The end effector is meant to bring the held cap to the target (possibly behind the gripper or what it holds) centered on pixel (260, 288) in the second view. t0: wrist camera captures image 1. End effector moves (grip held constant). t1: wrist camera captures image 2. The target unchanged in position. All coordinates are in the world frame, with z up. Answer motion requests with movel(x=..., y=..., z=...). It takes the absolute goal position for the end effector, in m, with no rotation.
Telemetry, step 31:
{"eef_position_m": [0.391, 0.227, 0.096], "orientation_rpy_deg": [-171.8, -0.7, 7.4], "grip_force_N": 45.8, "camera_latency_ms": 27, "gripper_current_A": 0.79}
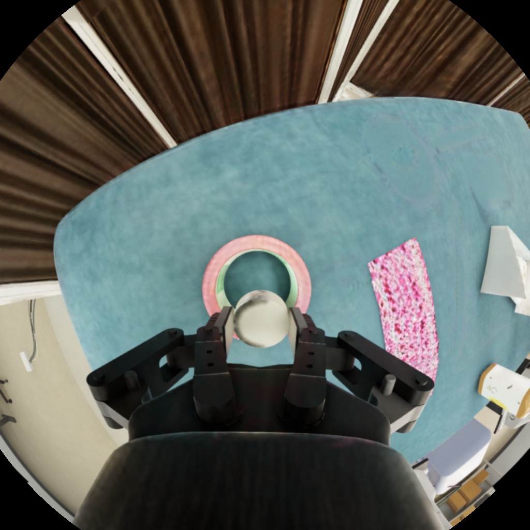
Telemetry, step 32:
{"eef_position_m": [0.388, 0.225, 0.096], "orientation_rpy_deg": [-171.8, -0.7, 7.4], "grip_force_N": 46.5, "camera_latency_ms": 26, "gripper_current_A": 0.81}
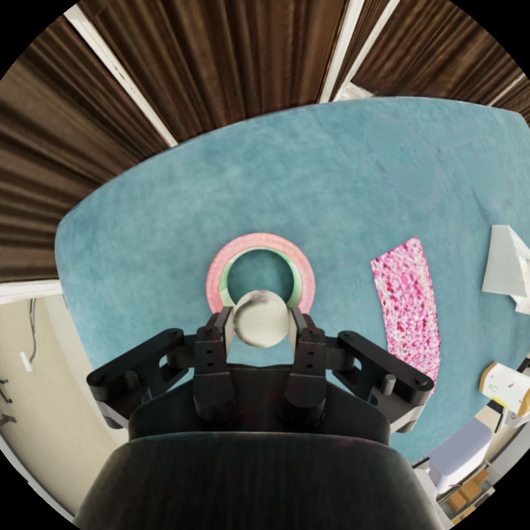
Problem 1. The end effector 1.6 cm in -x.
movel(x=0.372, y=0.225, z=0.096)

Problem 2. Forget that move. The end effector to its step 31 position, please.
movel(x=0.391, y=0.227, z=0.096)
